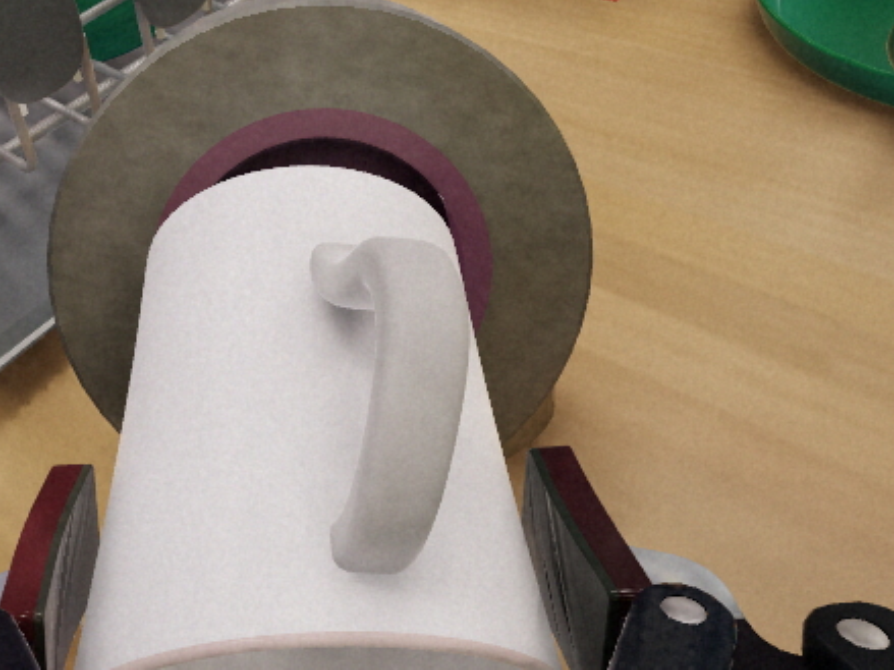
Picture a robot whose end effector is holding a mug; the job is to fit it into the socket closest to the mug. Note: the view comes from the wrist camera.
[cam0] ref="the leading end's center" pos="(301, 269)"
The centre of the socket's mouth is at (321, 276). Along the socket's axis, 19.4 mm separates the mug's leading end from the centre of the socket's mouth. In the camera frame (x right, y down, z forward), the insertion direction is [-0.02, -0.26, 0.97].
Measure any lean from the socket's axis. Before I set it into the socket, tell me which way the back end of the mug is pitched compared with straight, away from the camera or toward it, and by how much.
Away from the camera by 32°

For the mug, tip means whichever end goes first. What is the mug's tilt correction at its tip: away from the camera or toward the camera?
The tip needs 32° away from the camera.

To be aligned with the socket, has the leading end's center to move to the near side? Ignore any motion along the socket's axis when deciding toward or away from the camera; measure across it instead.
No

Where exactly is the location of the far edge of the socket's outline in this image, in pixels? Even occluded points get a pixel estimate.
(334, 405)

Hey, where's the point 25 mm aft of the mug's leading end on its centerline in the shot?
(306, 374)

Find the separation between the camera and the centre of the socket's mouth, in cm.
21.8 cm

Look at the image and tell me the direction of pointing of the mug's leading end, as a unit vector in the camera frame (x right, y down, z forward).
[-0.04, -0.73, 0.68]

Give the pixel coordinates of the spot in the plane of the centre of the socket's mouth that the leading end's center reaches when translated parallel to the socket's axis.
(299, 240)
